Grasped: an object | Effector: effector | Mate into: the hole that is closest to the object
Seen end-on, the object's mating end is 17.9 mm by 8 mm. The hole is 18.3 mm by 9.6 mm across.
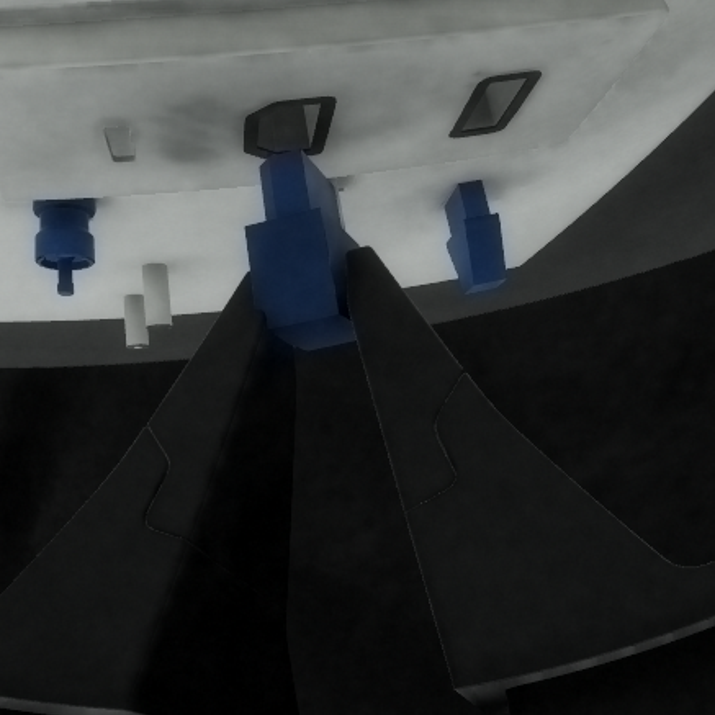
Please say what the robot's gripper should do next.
Tilt the object's back end 3° farther from the camera, pivoting on its leading end. Roll it 22° clockwise, as seen from its back end. Move the object 1.7 mm closer to the camera. Then guide it straight in.

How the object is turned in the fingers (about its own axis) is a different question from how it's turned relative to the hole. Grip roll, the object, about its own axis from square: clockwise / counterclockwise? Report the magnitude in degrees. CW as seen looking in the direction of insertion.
Counterclockwise, 7°

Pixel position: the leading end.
(295, 174)

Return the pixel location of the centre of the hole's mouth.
(287, 131)

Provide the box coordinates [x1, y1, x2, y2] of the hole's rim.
[257, 104, 319, 154]

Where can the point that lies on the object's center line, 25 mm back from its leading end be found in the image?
(318, 320)

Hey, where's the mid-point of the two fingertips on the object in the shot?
(321, 269)

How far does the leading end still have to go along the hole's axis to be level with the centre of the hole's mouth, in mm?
7.1 mm

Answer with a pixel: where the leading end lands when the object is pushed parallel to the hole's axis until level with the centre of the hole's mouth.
(289, 135)

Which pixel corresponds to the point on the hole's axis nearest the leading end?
(293, 170)

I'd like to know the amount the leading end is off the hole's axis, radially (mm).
1.7 mm
